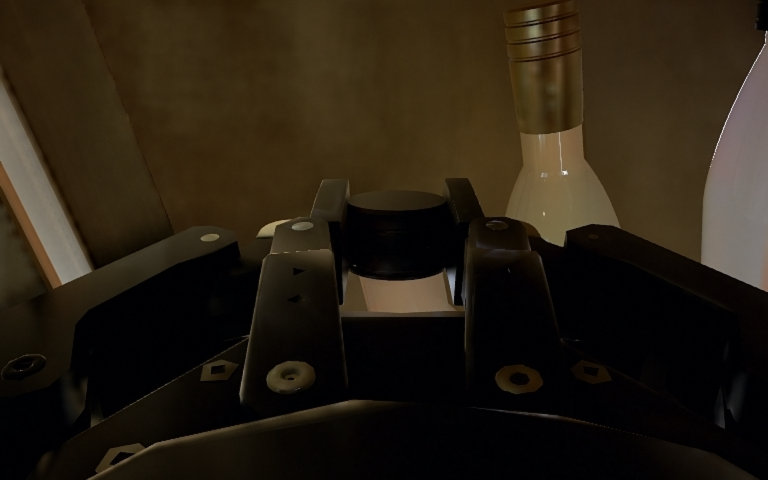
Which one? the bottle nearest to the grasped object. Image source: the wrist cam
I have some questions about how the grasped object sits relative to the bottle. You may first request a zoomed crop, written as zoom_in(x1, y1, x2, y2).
zoom_in(270, 160, 460, 350)
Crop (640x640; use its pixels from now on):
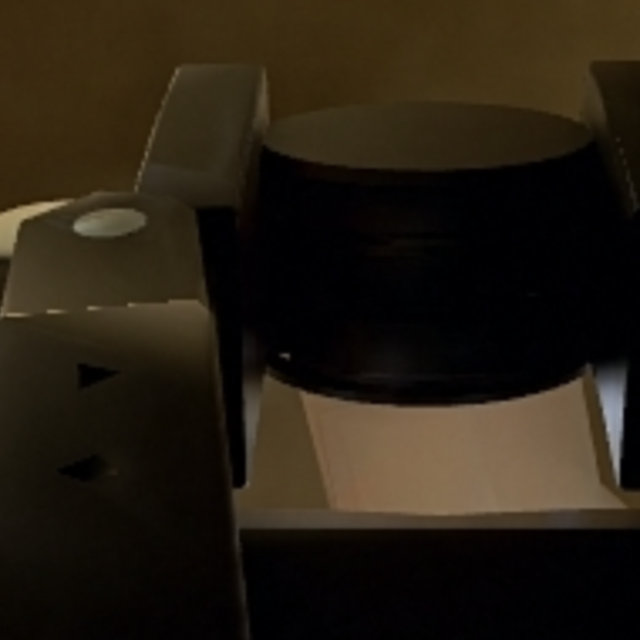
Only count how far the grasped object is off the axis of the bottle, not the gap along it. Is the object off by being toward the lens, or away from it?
Toward the lens, 6.7 mm.
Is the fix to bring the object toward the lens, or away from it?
Away from the lens, 6.7 mm.
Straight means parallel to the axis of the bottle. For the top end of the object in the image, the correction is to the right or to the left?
left
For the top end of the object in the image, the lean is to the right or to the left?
right
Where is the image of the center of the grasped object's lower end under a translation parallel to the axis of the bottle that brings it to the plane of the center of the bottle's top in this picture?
(435, 391)
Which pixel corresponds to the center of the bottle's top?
(435, 356)
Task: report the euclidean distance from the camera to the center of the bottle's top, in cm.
16.6 cm
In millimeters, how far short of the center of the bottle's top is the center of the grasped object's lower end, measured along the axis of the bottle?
4.2 mm
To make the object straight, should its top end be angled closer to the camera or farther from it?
It should be angled closer to the camera.
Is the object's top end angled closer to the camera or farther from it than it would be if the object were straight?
It's angled farther from the camera.
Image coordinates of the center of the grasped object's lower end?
(425, 349)
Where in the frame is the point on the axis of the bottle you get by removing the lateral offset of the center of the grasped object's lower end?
(426, 314)
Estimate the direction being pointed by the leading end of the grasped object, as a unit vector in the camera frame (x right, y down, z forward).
[0.01, 0.96, 0.27]
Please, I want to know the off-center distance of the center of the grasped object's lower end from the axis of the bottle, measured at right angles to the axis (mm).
6.8 mm
